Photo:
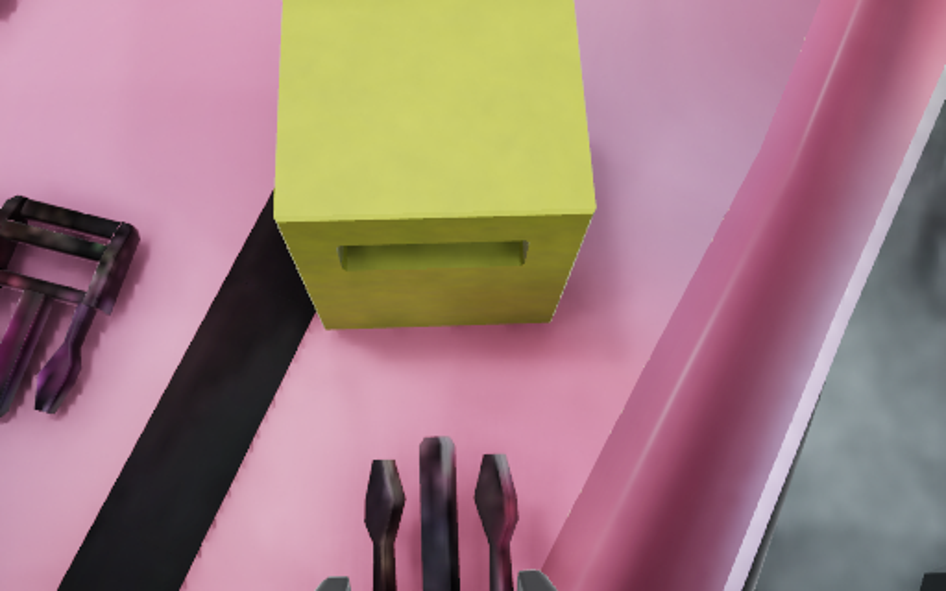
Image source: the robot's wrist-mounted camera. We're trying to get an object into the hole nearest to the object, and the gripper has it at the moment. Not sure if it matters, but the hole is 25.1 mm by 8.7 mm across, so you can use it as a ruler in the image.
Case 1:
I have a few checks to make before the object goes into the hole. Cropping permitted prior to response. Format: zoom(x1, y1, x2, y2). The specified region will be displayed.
zoom(100, 131, 560, 591)
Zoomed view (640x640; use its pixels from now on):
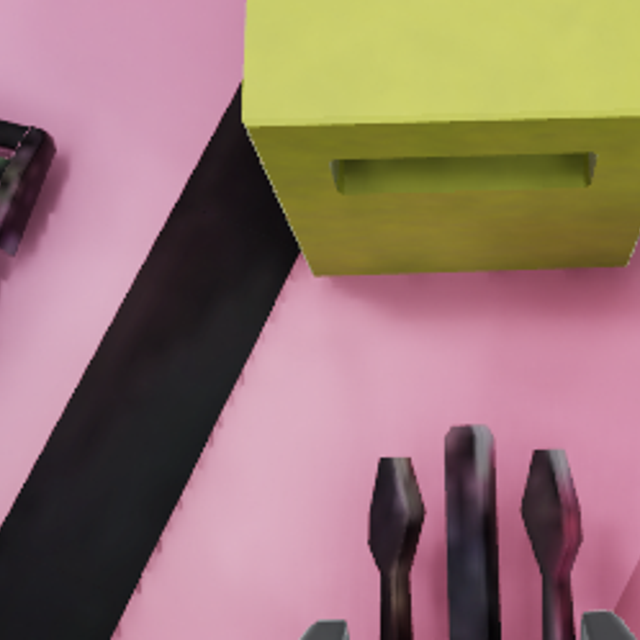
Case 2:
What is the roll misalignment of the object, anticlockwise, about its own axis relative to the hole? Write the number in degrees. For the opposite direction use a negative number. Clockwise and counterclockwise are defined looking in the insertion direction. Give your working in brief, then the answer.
Across its leading end, its midline runs from (449, 426) to (488, 424)
Matched to the hole, that would run from (447, 426) to (490, 424)
So it's rolled about 27° anticlockwise
=> +27
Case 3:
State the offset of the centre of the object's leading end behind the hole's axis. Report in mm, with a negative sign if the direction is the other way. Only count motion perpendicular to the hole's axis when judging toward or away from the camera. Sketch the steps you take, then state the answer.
Leading end at (468, 425), hole at (464, 174)
Gap along the axis ≈ 22.8 mm
Pushed straight in, it lands at (462, 203)
Its miss has a component of 29.0 px away from the viewer
Scale that way ≈ 3.77 px/mm
Offset = 29.0 / 3.77 = 7.7 mm
=> +7.7
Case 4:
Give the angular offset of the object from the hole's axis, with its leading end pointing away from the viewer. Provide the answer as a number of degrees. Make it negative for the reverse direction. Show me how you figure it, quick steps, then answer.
If it were straight, the object would be seen about 80° from end-on
It's seen about 87° from end-on
Its tail end leans 87 - 80 = 7° away from the viewer, so its leading end points toward the viewer
=> -7
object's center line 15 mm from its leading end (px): (473, 589)
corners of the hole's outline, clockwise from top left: (327, 159), (598, 152), (590, 187), (338, 194)
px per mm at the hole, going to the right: 10.4
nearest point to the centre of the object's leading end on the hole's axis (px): (471, 410)
